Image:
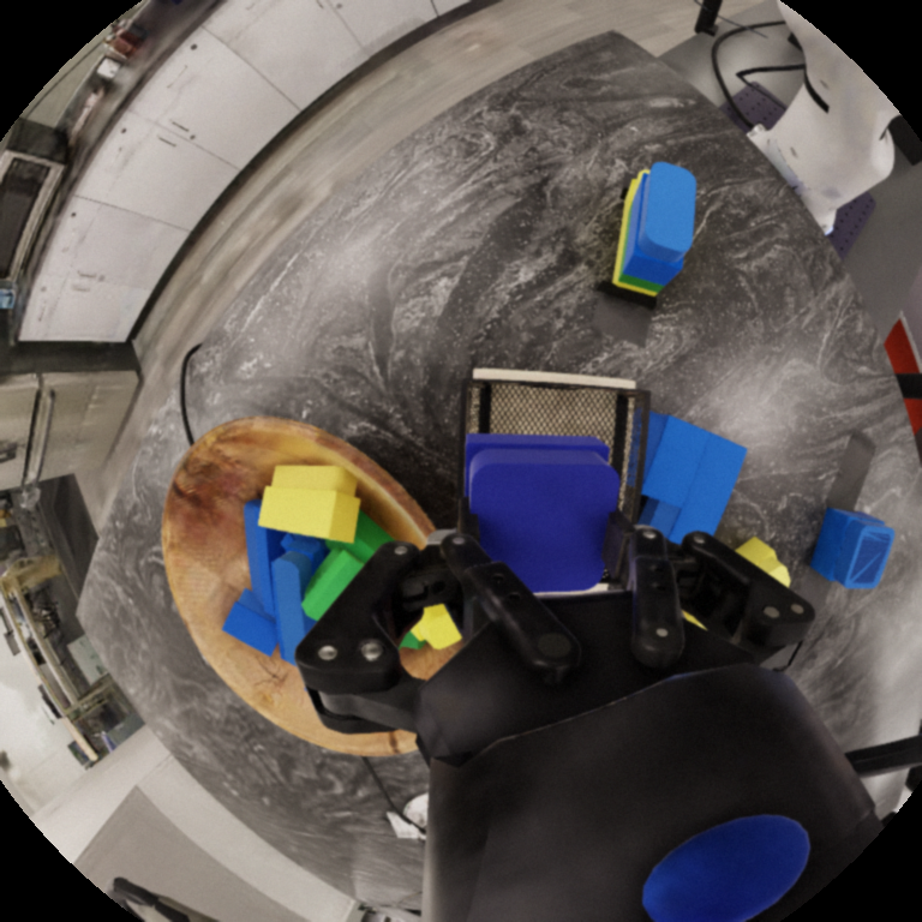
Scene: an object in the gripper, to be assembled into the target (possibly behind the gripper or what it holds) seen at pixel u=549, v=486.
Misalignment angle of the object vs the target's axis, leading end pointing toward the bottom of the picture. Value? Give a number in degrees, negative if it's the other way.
-9
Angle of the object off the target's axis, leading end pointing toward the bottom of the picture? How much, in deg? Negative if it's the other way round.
-9
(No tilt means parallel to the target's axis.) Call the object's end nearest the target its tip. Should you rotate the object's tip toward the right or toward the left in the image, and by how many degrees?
Toward the right, 12°
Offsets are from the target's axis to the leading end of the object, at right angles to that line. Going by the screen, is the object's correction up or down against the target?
The correction is up on the screen.
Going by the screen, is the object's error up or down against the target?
The error is down on the screen.
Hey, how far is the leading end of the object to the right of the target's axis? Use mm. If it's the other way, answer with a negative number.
-10.3
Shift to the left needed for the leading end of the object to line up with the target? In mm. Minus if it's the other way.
-10.3
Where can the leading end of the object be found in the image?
(528, 497)
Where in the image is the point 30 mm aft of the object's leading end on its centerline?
(539, 524)
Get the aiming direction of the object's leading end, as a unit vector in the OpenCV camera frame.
[0.01, -0.31, 0.95]
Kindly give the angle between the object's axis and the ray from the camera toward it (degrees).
25 deg
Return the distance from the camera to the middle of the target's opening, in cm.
20.5 cm
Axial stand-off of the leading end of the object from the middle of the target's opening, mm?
Hard to tell when looking along the axis: probably 5 to 26 mm. A look from the side would settle it.
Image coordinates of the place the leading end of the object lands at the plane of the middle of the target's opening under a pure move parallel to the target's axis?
(530, 490)
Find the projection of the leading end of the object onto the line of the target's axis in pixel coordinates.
(549, 492)
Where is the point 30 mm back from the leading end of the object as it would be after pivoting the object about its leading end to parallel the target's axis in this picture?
(525, 514)
